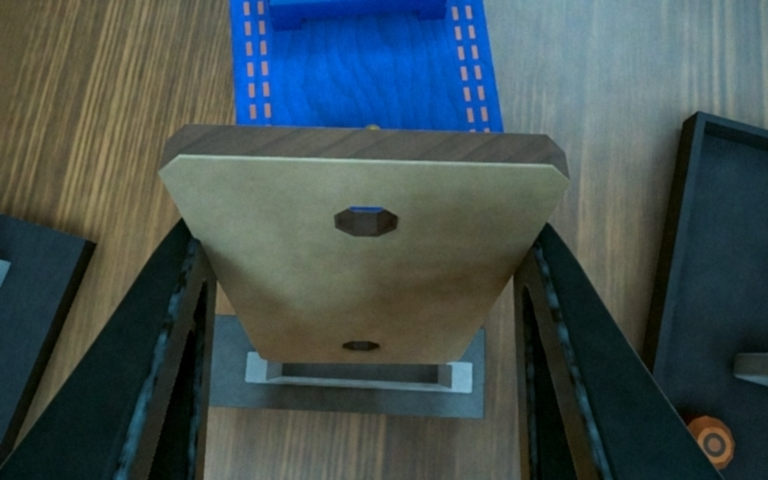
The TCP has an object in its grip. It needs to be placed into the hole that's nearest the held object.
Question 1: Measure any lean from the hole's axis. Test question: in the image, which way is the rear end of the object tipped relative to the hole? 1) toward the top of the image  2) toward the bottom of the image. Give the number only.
1

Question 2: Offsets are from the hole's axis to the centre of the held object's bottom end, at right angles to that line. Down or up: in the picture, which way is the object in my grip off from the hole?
up

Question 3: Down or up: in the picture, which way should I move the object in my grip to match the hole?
down

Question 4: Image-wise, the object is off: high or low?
High

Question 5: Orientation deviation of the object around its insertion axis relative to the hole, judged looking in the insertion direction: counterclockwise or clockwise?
counterclockwise
